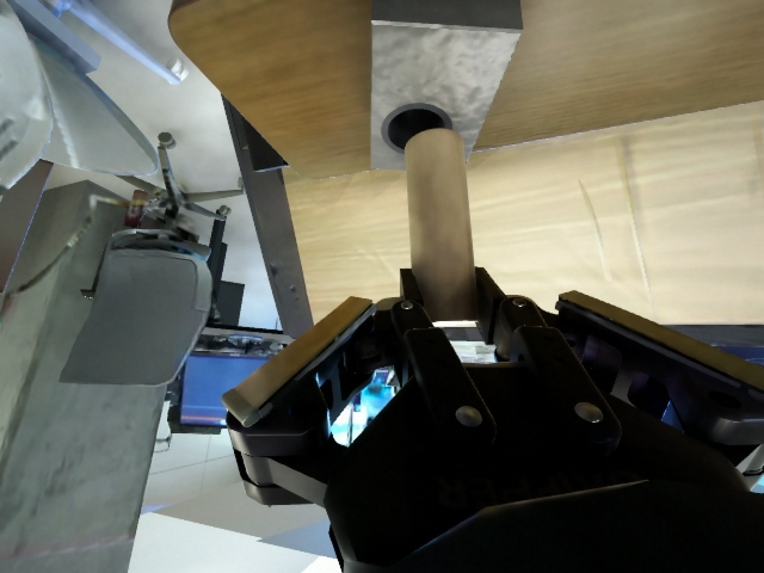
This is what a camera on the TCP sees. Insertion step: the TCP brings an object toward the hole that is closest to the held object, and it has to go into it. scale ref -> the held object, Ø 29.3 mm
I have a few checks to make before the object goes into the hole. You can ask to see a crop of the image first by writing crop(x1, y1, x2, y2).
crop(340, 50, 680, 390)
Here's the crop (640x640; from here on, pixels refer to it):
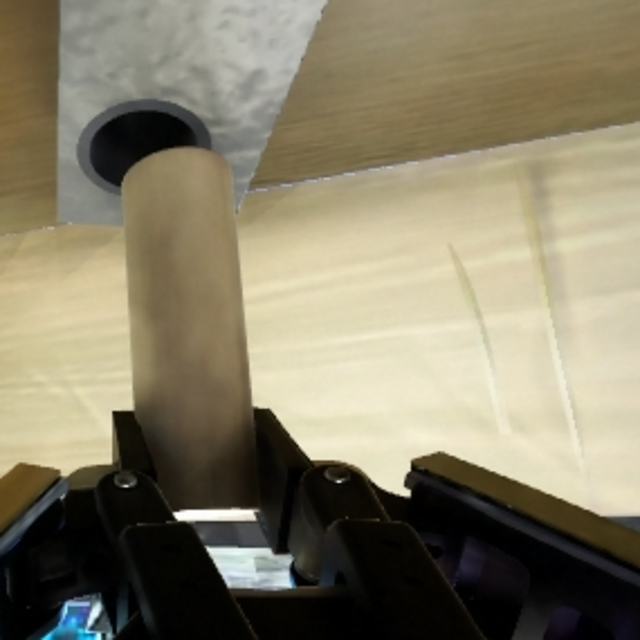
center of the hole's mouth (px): (143, 153)
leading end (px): (175, 180)
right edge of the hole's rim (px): (198, 150)
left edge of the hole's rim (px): (89, 156)
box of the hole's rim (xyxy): [89, 110, 198, 190]
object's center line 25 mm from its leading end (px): (182, 266)
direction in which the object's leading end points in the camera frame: [-0.04, -0.98, 0.18]
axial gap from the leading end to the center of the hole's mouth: 12.8 mm

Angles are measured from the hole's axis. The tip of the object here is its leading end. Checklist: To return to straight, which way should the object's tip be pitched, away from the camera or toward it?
The tip should be pitched 7° away from the camera.

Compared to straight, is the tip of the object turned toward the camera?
Yes

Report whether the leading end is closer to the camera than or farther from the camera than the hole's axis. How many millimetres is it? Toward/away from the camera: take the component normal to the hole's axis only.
3.8 mm closer

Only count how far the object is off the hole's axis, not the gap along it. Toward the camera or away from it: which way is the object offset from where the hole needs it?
Toward

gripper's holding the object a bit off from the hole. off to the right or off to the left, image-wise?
to the right

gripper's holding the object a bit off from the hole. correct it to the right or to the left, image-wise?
to the left

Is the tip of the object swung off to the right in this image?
No.

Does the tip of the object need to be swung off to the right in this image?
Yes.
